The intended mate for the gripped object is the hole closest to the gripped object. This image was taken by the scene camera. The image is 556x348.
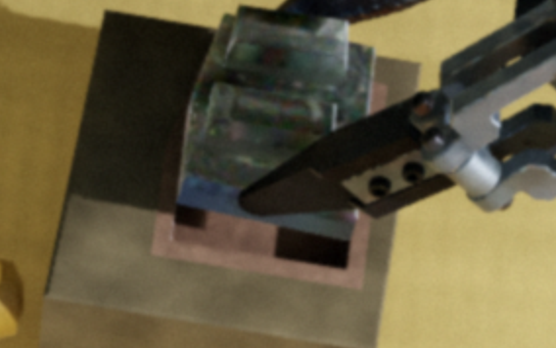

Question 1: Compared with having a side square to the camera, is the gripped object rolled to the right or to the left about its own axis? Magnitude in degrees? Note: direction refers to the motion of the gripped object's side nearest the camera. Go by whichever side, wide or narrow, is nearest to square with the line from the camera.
6° right
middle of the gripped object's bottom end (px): (273, 137)
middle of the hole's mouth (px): (271, 167)
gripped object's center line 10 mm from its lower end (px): (281, 112)
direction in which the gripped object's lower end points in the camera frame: [-0.26, 0.57, 0.78]
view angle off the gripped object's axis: 39°
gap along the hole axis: 12.0 mm
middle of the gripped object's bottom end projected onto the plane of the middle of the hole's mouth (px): (269, 167)
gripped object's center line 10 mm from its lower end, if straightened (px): (277, 111)
